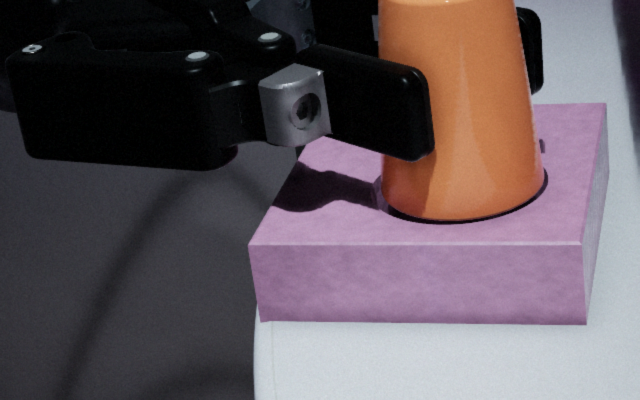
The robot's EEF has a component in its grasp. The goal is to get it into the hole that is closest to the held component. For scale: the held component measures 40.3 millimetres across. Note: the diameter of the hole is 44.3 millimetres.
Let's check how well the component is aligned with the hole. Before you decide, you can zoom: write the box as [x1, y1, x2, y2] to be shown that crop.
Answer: [250, 0, 590, 340]
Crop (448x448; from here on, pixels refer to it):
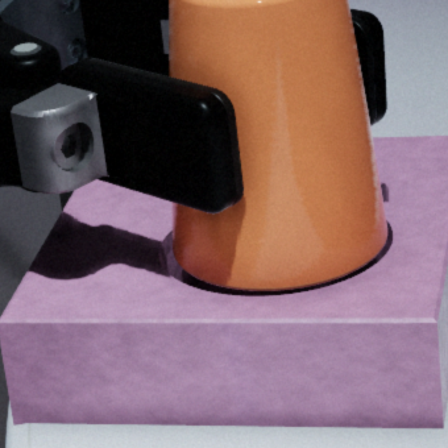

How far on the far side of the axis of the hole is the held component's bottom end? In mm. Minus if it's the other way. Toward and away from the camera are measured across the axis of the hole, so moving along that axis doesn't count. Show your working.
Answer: Leading end at (279, 240), hole at (275, 242)
Gap along the axis ≈ 1.3 mm
Pushed straight in, it lands at (280, 247)
Its miss has a component of 5.1 px closer to the camera
Scale that way ≈ 2.27 px/mm
Offset = 5.1 / 2.27 = 2.2 mm
Answer: -2.2

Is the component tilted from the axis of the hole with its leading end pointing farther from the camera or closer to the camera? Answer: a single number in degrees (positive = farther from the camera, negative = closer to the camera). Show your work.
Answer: If it were straight, the component would be seen about 65° from end-on
It's seen about 63° from end-on
Its rear end leans 65 - 63 = 2° closer to the camera, so its leading end points farther from the camera
Answer: +2

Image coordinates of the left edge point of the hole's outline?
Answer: (158, 253)

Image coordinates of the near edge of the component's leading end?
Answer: (284, 291)

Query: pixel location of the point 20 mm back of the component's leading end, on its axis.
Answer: (270, 143)

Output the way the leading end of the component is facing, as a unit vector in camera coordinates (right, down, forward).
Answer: [0.13, 0.88, 0.45]

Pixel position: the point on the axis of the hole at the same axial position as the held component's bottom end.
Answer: (274, 236)
